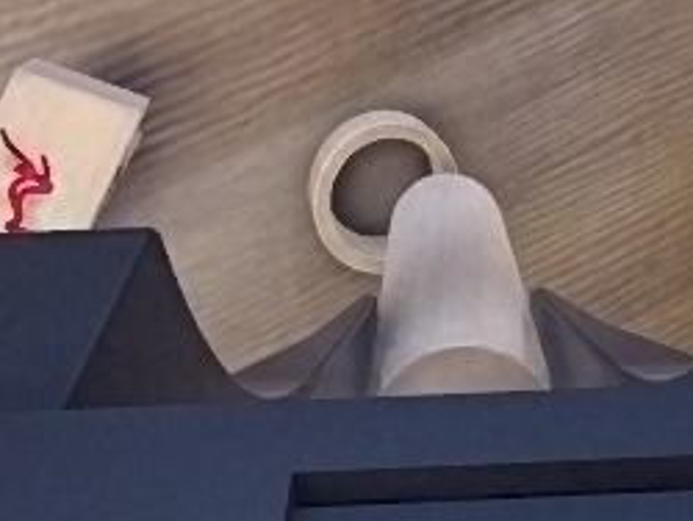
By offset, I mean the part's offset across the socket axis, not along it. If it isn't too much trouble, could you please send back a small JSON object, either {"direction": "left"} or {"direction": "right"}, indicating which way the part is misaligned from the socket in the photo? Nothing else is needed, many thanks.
{"direction": "right"}

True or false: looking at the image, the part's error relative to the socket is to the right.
True

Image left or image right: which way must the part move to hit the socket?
Image left

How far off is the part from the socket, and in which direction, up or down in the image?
5 mm down

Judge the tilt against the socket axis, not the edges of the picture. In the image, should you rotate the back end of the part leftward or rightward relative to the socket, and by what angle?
Rightward, 14°

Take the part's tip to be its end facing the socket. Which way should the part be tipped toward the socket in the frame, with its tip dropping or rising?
rising
